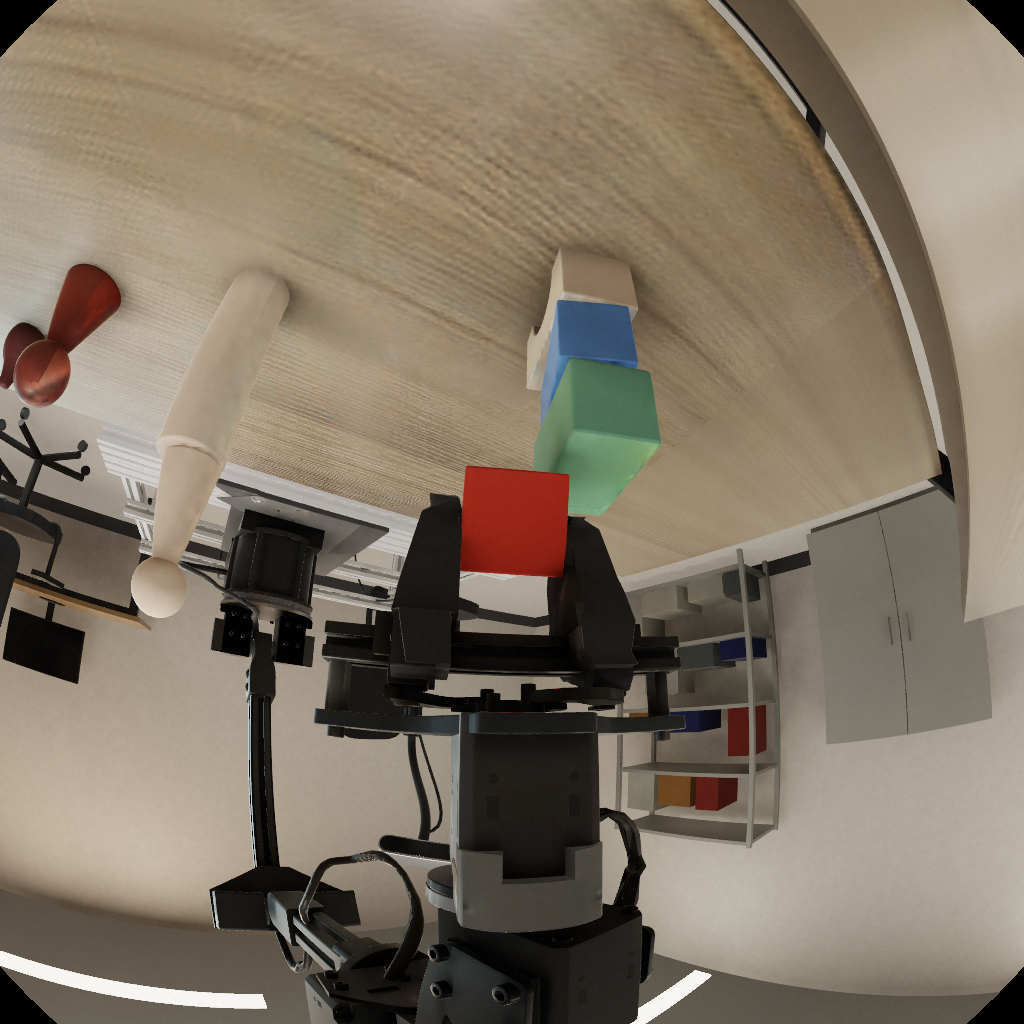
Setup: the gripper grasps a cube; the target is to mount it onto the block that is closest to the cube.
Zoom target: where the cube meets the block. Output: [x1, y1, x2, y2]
[330, 220, 820, 710]
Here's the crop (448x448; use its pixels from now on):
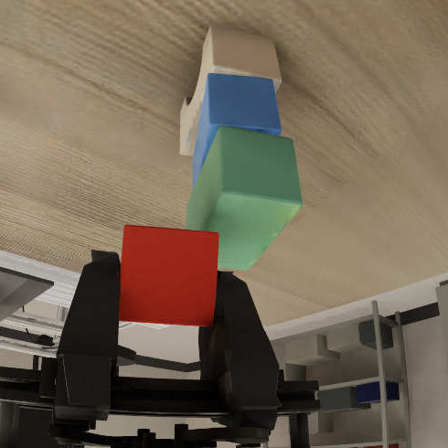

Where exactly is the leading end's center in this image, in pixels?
(166, 236)

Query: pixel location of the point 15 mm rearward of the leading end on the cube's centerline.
(164, 280)

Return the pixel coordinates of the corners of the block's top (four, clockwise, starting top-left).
(222, 193), (306, 206), (248, 271), (184, 265)

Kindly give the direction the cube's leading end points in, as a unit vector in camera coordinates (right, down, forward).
[0.06, -0.99, 0.13]

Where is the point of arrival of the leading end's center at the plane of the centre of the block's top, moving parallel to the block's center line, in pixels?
(167, 220)

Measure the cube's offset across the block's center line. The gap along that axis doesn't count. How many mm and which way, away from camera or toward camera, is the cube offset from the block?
14.5 mm toward the camera.

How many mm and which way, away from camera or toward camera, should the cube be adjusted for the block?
14.5 mm away from the camera.

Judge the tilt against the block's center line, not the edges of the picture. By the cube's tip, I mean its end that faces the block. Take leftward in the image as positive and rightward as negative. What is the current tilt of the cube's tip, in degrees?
-3°

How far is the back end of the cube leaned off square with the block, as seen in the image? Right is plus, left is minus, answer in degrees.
-3°

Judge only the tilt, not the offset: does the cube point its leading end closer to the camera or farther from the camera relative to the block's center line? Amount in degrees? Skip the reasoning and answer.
16° closer

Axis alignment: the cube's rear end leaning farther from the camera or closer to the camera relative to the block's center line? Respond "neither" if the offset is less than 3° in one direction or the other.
Farther

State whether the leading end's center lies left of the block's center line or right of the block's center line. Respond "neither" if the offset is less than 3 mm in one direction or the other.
Left

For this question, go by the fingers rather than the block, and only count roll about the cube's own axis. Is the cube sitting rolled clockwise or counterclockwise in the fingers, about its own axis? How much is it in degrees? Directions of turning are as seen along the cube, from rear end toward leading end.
2° counterclockwise
